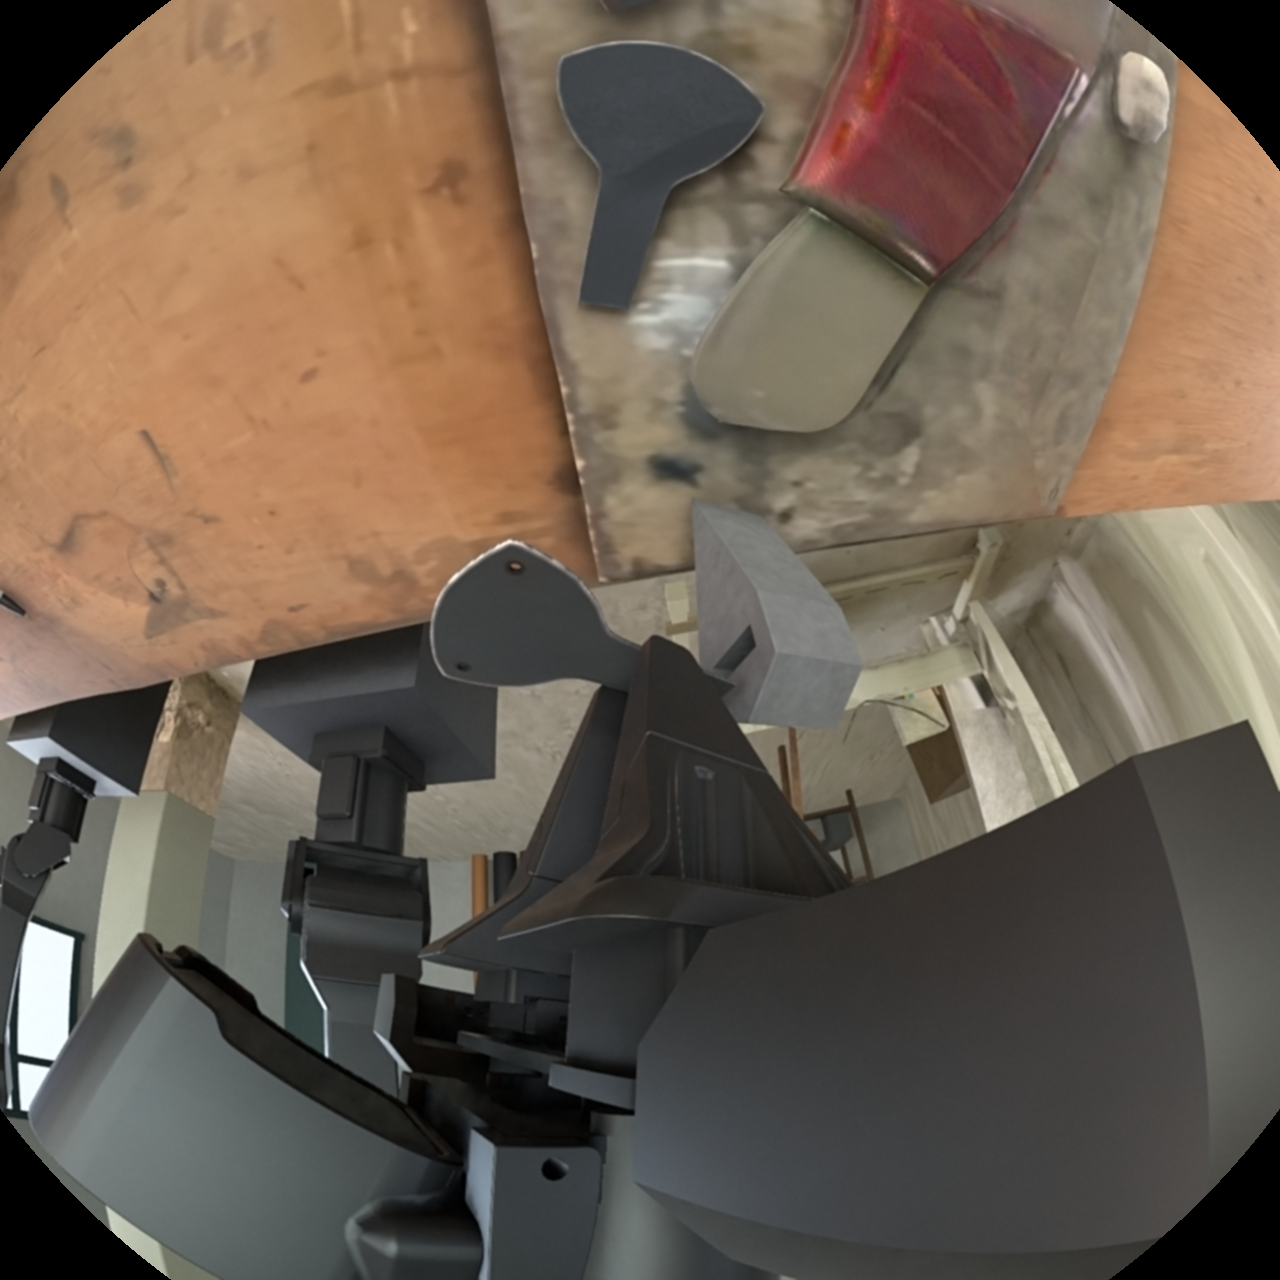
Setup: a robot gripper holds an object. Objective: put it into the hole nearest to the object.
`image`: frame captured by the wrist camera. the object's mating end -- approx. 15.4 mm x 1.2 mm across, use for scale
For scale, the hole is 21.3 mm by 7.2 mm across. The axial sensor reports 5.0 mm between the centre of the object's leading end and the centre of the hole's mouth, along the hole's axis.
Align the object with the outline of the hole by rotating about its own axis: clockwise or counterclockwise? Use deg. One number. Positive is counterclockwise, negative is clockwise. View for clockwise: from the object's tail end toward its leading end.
0
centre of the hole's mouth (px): [733, 657]
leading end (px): [720, 697]

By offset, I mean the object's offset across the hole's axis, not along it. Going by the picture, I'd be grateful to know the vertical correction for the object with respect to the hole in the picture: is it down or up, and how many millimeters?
Up, 10.7 mm

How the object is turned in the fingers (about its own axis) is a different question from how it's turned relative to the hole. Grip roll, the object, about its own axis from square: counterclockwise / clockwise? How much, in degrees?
0°
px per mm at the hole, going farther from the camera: 1.9
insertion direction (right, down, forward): [0.92, 0.14, 0.36]

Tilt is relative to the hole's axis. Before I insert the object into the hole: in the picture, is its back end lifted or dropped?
Lifted

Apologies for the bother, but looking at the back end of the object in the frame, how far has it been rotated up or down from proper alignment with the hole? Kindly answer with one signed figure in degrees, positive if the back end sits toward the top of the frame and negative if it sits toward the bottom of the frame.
+9°
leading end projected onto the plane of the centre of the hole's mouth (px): [736, 699]
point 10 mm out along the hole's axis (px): [700, 653]

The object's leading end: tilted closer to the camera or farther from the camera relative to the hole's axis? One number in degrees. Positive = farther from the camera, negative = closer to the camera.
+4

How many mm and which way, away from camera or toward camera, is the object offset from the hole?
4.5 mm toward the camera.

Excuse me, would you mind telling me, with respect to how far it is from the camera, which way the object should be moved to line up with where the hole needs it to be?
Farther from the camera
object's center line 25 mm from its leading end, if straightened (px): [629, 687]
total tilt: 10°
